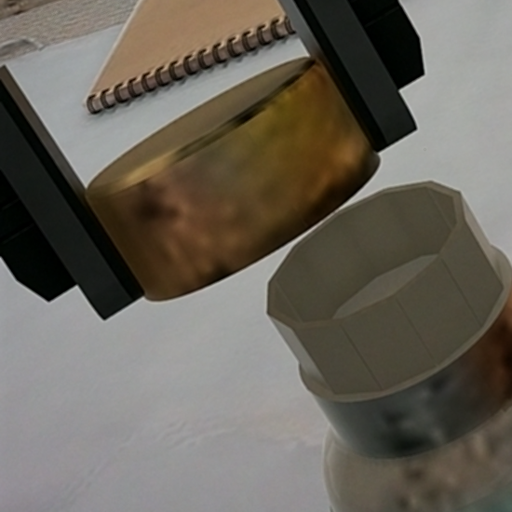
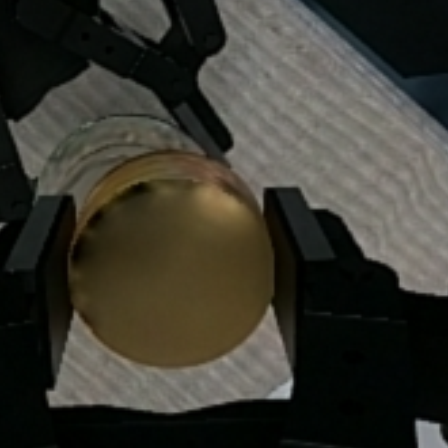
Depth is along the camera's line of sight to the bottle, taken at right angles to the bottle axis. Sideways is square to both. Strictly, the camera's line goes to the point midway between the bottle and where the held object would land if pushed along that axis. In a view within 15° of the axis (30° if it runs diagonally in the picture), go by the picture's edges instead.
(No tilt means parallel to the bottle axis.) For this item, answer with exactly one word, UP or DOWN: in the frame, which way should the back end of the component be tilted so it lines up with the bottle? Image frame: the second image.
UP
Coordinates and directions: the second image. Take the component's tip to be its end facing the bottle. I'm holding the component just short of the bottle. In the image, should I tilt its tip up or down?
Down
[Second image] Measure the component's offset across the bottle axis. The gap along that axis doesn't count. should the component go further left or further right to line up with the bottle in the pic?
further left
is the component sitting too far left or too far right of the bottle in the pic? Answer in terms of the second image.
too far right
